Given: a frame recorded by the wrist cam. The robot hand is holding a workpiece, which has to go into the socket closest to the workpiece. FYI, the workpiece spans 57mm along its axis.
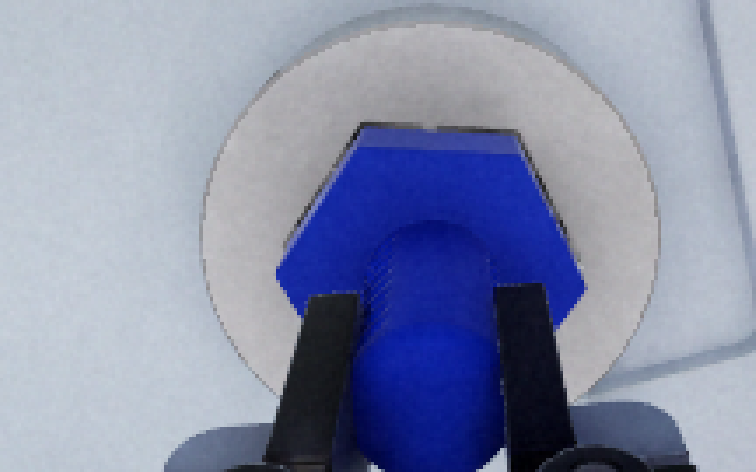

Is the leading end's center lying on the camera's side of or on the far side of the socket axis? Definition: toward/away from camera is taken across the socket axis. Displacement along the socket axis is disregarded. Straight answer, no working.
camera's side
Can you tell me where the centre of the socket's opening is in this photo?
(432, 253)
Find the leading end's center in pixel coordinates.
(432, 252)
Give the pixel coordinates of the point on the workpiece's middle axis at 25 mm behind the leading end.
(433, 311)
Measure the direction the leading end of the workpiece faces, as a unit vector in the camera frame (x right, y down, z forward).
[-0.04, -0.30, 0.95]
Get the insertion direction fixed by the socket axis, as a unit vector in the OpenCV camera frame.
[-0.04, -0.31, 0.95]
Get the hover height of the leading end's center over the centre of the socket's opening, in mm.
11.3
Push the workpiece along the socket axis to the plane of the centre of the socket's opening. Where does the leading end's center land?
(432, 231)
